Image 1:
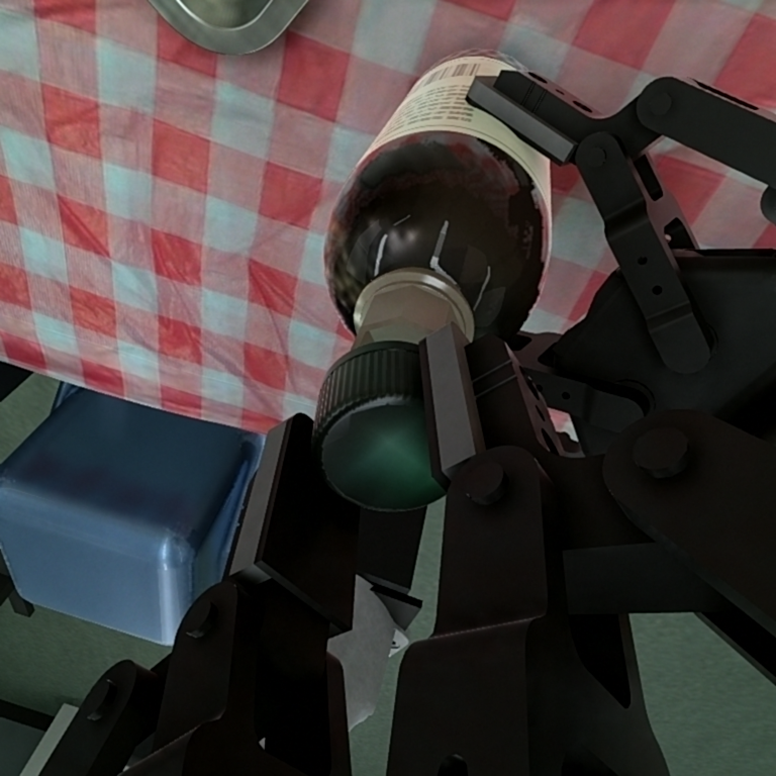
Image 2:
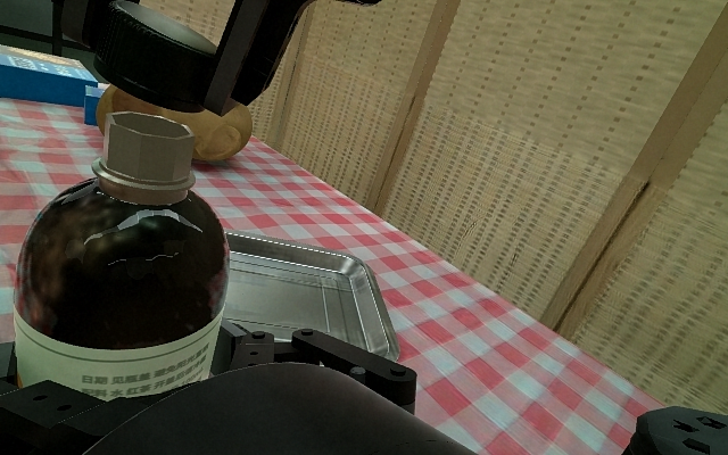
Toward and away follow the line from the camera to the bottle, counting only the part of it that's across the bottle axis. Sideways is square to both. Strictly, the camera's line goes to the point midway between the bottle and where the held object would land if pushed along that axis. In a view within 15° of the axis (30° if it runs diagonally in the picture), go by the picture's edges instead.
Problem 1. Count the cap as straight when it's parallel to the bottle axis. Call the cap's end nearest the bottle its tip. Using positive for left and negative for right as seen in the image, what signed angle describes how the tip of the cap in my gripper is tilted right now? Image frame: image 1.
10°

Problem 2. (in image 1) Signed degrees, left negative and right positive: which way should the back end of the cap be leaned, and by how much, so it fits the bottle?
-10°

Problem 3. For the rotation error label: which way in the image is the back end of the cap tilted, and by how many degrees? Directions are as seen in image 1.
Right, 10°

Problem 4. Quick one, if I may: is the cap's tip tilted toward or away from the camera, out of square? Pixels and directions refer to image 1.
Away

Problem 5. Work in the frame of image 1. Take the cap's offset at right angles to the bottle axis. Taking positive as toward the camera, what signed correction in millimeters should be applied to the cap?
+1.0 mm

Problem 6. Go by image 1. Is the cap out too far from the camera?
Yes

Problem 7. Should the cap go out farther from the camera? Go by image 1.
No
